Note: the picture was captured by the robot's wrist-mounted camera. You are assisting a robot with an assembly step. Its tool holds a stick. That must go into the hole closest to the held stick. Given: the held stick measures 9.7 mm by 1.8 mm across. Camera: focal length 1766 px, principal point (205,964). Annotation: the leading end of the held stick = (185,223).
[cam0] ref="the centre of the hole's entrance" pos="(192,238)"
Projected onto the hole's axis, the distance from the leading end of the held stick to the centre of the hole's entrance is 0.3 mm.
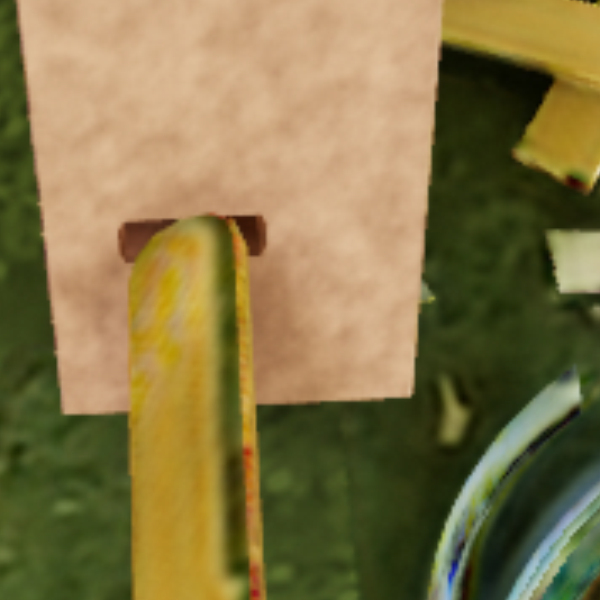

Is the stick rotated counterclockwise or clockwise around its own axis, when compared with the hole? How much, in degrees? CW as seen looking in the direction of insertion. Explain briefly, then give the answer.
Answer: Across its leading end, its midline runs from (144,241) to (226,205)
Matched to the hole, that would run from (138,225) to (231,221)
So it's rolled about 27° counterclockwise
So: Counterclockwise, 27°
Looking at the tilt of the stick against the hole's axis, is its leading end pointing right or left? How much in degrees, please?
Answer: Right, 1°
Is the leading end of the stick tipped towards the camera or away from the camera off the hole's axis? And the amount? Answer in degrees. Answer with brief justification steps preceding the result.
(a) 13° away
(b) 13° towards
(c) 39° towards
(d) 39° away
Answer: Leading end at (185,223)
30 mm back along its center line: (196,553)
If it were straight, that would be at (202,483)
The difference has a component of 77.8 px away from the camera
At about 11.48 px/mm, that's 77.8 / 11.48 = 6.8 mm
Its tail end leans asin(6.8 / 30) = 13° that way, so its leading end points towards the camera
So: b
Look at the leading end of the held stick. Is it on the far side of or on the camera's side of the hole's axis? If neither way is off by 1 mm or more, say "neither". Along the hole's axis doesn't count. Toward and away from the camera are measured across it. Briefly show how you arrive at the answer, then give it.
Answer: Leading end at (185,223), hole at (192,238)
Gap along the axis ≈ 0.3 mm
Pushed straight in, it lands at (184,221)
Its miss has a component of 18.4 px towards the camera
Scale that way ≈ 11.95 px/mm
Offset = 18.4 / 11.95 = 1.5 mm
So: Camera's side
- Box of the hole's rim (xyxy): [117, 214, 266, 262]
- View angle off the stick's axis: 45°
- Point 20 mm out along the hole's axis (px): (204,403)
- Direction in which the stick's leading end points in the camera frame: [-0.03, -0.93, 0.38]
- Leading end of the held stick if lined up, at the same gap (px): (192,241)
